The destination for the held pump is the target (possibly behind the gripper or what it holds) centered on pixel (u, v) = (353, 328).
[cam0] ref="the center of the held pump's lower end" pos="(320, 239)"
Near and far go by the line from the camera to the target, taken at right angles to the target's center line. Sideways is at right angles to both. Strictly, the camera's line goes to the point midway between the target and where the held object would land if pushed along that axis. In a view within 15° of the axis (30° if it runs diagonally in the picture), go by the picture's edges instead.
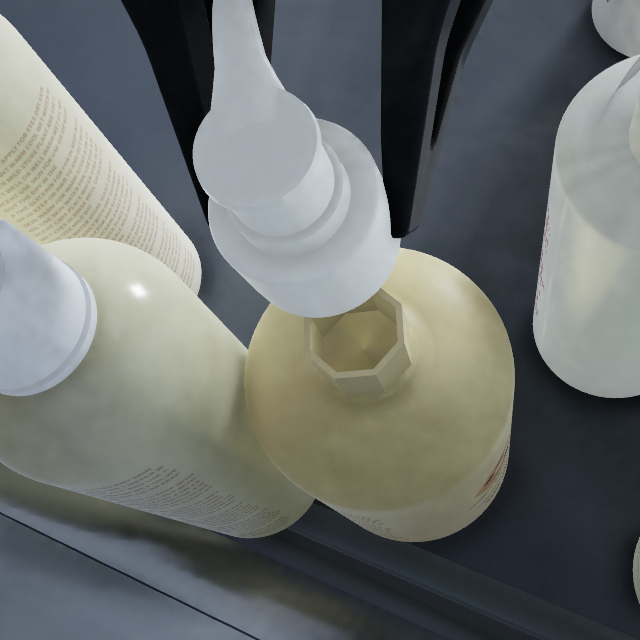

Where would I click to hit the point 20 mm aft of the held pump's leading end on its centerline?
(291, 199)

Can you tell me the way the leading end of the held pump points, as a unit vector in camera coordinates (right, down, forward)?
[0.23, 0.22, 0.95]

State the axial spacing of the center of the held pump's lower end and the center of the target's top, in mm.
36.5

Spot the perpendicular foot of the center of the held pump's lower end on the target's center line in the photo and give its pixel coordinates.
(320, 262)

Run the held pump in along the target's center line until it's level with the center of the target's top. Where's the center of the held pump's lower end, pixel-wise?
(353, 308)

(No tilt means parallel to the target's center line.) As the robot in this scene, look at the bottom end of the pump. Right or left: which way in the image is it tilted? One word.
right

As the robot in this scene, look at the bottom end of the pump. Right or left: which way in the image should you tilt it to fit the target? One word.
left

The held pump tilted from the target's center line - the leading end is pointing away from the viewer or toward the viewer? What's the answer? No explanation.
away

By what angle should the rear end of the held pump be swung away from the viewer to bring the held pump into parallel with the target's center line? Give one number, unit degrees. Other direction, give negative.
5

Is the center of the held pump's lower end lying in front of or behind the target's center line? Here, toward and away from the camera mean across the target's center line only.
behind

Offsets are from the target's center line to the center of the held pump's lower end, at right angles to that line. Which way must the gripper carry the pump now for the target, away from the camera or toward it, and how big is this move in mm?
Toward the camera, 4.3 mm.

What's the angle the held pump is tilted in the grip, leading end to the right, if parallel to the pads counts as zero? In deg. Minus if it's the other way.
-1

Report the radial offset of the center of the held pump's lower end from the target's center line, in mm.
4.7
